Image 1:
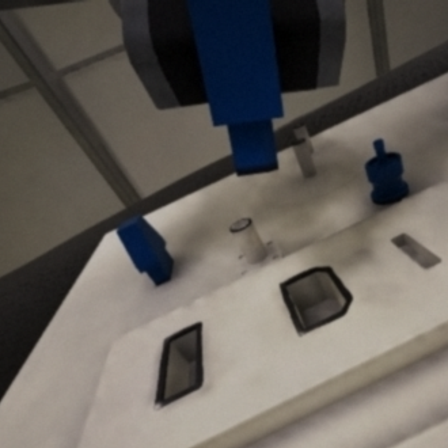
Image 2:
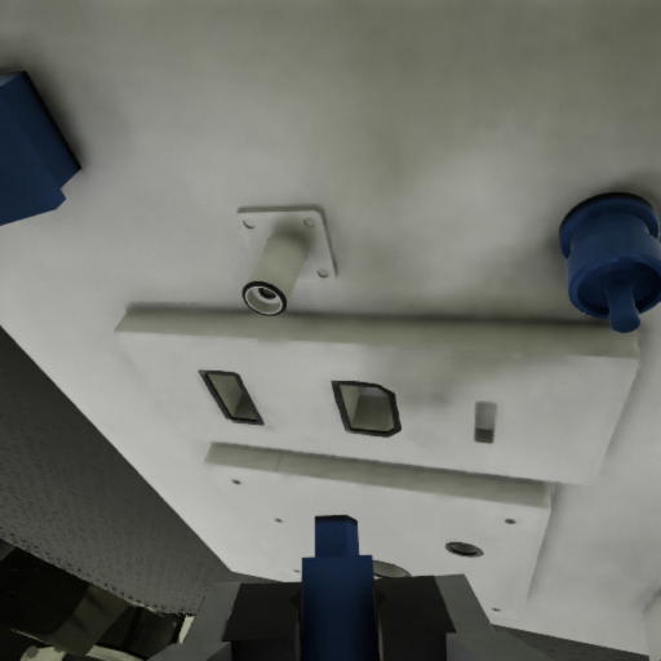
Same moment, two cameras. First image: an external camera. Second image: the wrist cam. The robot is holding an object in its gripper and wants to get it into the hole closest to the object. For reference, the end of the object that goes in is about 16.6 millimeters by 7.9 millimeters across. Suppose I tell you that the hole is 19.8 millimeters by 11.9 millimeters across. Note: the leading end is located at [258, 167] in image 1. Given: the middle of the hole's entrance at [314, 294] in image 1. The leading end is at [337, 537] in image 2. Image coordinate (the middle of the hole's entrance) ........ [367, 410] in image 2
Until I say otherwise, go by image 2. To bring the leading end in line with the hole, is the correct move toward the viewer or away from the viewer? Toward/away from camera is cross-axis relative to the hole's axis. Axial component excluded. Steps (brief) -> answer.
Image 2: leading end at [337, 537], hole at [367, 410]
Image 1: leading end at [258, 167], hole at [314, 294]
Let g be the gap along the axis, d the offset away from image 2's camera, and s the offset to the right in image 2
s ≈ -0.6 mm
In image 2 it looks 25.4 mm out along the axis: 0.84 g + 0.54 d = 25.4
In image 1 it looks 28.8 mm out along the axis: 0.79 g - 0.6 d - 0.13 s = 28.8
Solving: g = 33.0 mm, d = -4.4 mm
Answer: away

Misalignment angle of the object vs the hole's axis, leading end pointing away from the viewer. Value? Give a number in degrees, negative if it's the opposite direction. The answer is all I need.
10

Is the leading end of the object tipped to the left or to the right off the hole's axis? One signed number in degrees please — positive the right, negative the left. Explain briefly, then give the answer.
Leading end at [337, 537]
10 mm back along its center line: [338, 590]
If it were straight, that would be at [325, 591]
The difference has a component of 13.0 px to the right
At about 5.53 px/mm, that's 13.0 / 5.53 = 2.4 mm
Its back end leans asin(2.4 / 10) = 14° that way, so its leading end points to the left
Answer: -14

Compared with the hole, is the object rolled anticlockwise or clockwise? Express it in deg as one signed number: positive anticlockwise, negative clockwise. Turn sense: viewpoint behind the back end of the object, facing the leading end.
-8
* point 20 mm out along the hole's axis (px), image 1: [284, 228]
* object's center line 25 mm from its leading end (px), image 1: [234, 21]
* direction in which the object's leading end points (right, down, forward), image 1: [0.12, 0.90, 0.43]
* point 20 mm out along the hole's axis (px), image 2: [351, 486]
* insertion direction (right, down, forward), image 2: [0.23, -0.73, 0.64]
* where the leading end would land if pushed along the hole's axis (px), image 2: [367, 400]
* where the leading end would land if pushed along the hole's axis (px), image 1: [311, 284]

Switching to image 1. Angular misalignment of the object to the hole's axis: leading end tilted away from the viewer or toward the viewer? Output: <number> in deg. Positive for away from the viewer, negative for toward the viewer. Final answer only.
-7

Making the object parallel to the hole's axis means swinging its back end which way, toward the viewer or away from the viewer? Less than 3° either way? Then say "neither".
toward
